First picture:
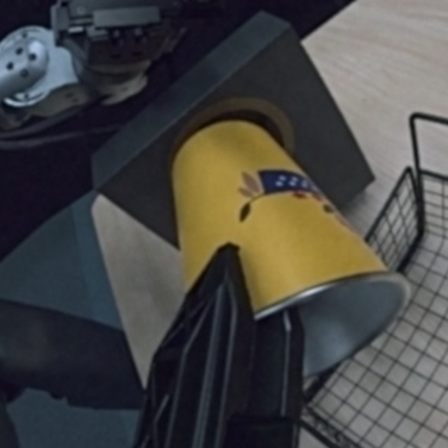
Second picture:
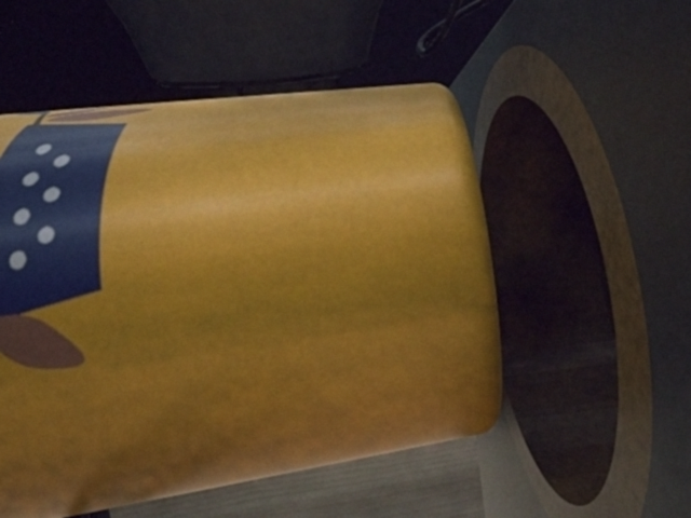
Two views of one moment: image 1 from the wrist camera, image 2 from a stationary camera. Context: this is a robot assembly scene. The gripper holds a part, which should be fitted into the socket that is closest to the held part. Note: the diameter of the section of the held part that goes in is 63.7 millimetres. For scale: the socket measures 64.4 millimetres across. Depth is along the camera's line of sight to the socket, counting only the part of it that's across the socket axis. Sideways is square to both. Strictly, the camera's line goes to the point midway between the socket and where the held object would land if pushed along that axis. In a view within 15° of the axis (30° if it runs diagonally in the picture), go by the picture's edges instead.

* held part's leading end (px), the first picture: [224, 165]
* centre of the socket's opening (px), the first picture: [234, 159]
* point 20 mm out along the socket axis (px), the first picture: [247, 179]
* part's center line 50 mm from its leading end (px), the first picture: [253, 230]
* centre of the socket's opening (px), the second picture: [526, 295]
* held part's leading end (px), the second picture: [470, 255]
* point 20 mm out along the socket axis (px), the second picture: [406, 310]
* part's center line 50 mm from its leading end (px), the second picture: [198, 292]
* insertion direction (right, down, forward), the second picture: [0.99, -0.13, -0.03]
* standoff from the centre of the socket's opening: 7.5 mm
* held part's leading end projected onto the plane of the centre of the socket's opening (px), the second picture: [513, 249]
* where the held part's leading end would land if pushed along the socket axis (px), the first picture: [220, 158]
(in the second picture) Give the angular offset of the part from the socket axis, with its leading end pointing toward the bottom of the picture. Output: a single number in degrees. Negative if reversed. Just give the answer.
0
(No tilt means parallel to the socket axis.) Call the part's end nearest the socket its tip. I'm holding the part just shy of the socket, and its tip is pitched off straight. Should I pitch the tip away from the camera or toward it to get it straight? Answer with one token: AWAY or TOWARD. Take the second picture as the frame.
AWAY
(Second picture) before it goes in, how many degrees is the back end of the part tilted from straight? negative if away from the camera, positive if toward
-5°
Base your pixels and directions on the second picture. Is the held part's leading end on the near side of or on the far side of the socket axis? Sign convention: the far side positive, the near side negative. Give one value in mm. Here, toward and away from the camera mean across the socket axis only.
4.1
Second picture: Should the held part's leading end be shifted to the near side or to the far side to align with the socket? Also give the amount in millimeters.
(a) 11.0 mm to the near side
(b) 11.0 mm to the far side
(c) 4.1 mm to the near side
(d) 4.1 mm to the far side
c
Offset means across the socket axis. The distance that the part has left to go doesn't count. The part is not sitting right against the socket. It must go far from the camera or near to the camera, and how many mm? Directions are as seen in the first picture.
Far from the camera, by 6.5 mm.
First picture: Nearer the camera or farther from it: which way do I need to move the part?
Farther from it.
